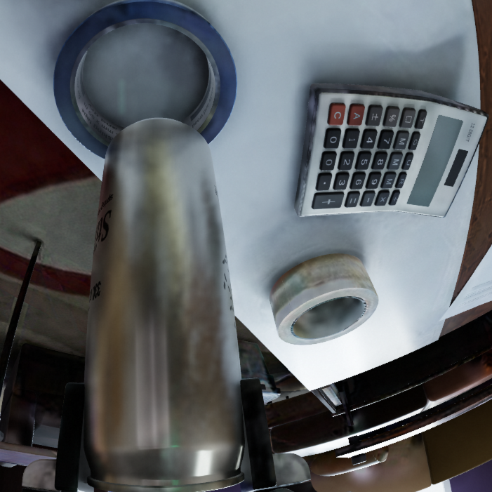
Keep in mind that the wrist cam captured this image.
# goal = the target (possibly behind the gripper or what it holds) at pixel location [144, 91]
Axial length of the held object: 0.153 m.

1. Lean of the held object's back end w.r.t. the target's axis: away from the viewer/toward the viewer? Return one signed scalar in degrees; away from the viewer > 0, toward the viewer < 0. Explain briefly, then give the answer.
If it were straight, the held object would be seen about 32° from end-on
It's seen about 41° from end-on
Its back end leans 41 - 32 = 9° away from the viewer, so its leading end points toward the viewer
So: 9
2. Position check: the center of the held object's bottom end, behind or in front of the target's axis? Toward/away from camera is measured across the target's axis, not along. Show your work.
Leading end at [158, 152], target at [144, 91]
Gap along the axis ≈ 8.9 mm
Pushed straight in, it lands at [158, 144]
Its miss has a component of 52.9 px away from the viewer
Scale that way ≈ 1.66 px/mm
Offset = 52.9 / 1.66 = 31.9 mm
So: behind
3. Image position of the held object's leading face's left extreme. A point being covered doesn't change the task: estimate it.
[112, 153]
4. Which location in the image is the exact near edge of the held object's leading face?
[159, 116]
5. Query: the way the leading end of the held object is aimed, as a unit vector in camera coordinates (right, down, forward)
[-0.03, -0.85, 0.53]
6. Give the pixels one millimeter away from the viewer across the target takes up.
1.8
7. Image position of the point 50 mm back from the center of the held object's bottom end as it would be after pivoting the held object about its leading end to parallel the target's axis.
[160, 215]
